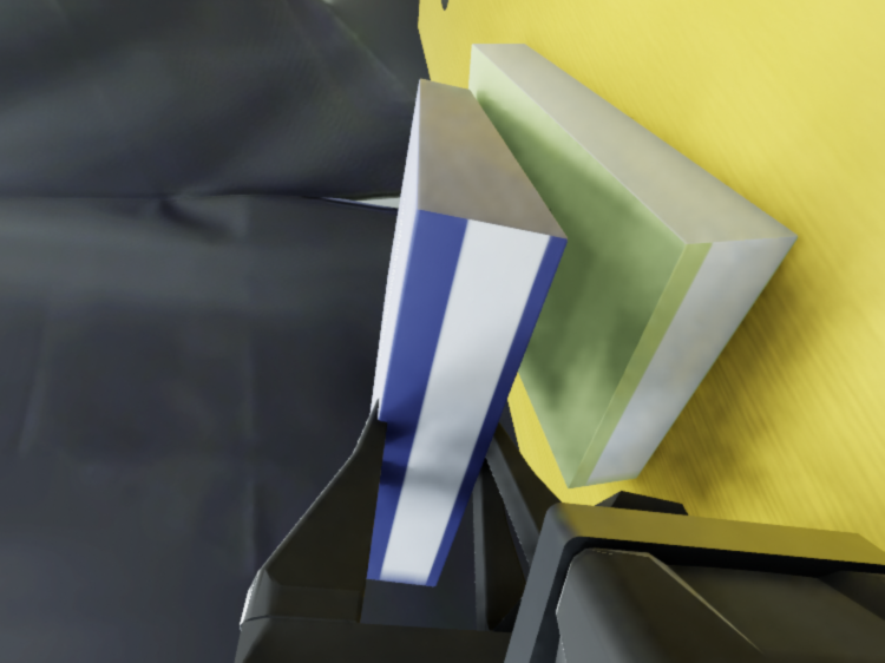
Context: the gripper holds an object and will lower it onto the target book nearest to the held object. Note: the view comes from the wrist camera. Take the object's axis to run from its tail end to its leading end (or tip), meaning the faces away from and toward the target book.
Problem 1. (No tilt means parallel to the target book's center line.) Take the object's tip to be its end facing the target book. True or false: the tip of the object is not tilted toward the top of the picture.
True

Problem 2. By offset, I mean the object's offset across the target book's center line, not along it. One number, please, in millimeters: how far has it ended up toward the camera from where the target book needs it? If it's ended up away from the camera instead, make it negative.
+29.8 mm

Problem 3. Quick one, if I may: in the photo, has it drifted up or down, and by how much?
Down, 21.6 mm

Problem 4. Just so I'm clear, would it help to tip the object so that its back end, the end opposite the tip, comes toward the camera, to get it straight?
Yes

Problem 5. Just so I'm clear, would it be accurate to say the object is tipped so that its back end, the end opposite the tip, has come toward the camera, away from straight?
No

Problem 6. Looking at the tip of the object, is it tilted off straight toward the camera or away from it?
Toward
